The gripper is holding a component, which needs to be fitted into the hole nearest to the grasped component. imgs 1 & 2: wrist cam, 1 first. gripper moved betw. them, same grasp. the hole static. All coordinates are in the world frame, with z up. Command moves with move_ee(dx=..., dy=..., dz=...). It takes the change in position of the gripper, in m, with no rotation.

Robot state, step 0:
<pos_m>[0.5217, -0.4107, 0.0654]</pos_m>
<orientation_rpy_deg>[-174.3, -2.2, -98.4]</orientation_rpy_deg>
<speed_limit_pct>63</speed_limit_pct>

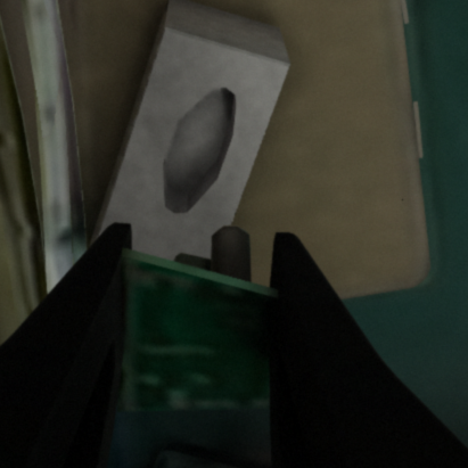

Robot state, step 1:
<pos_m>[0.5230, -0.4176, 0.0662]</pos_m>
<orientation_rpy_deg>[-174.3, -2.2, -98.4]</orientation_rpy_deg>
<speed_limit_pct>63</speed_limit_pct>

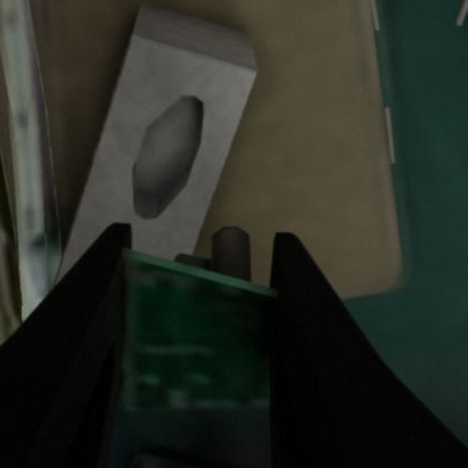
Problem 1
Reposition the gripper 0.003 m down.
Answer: move_ee(dx=0.0000, dy=0.0000, dz=-0.0030)
